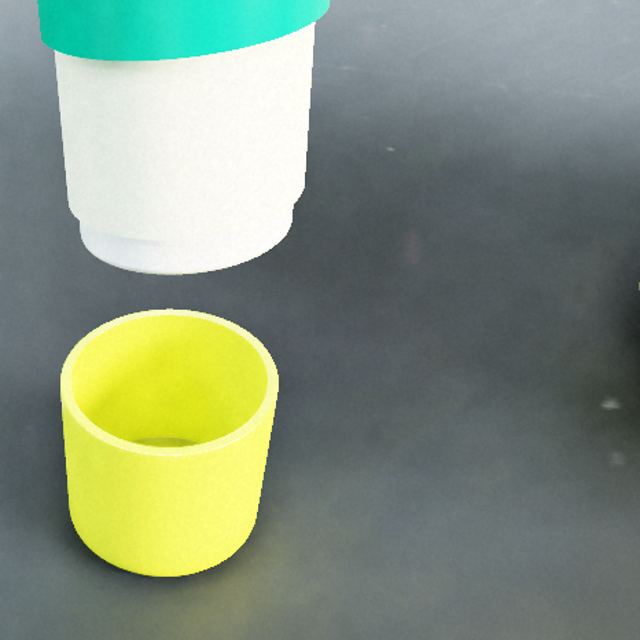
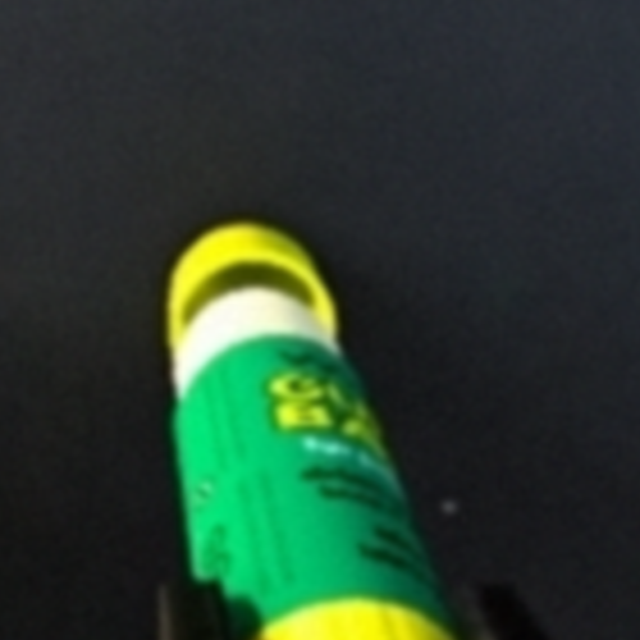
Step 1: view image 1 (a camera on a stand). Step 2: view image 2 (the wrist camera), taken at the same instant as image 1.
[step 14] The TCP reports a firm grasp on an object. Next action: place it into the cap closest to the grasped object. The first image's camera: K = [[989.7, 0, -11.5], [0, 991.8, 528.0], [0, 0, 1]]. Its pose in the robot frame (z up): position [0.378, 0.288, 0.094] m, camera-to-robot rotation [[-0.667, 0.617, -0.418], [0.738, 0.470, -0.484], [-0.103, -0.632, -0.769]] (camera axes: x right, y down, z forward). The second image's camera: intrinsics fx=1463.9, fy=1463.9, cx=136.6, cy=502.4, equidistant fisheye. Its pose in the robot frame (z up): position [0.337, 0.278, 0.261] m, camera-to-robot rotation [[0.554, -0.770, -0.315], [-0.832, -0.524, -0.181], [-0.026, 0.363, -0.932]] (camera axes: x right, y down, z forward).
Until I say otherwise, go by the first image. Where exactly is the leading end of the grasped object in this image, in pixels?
(184, 228)
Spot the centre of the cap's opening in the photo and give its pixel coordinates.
(167, 377)
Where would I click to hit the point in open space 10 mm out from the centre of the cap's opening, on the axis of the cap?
(170, 321)
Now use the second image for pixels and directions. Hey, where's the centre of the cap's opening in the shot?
(252, 332)
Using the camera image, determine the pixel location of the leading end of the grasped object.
(254, 355)
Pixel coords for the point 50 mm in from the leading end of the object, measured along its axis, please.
(294, 509)
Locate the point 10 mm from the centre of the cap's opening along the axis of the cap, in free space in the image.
(255, 346)
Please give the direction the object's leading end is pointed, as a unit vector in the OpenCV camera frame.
[-0.04, -0.51, 0.86]
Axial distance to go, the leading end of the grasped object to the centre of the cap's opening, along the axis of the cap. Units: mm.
26 mm
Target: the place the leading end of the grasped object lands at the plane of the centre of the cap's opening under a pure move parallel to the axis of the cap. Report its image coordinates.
(247, 318)
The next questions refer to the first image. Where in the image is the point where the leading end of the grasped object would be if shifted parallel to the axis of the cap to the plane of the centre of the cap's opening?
(175, 390)
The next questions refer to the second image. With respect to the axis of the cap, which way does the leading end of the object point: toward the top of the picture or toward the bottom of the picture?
up
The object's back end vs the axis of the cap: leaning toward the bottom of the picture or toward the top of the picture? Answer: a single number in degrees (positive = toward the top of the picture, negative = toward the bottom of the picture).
-10
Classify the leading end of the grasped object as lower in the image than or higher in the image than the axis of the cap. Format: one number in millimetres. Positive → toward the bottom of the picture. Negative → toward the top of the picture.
-3
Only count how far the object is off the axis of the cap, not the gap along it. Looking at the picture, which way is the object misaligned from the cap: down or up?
Up
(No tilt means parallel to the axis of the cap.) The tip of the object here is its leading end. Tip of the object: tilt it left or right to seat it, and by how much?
Right by 4°
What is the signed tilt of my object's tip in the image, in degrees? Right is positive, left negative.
-4°
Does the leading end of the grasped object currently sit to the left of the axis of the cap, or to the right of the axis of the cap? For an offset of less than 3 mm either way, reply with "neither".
neither
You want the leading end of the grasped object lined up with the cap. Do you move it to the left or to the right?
right
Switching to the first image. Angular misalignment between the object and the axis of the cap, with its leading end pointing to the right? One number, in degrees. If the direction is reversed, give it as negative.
4
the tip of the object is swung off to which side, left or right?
right
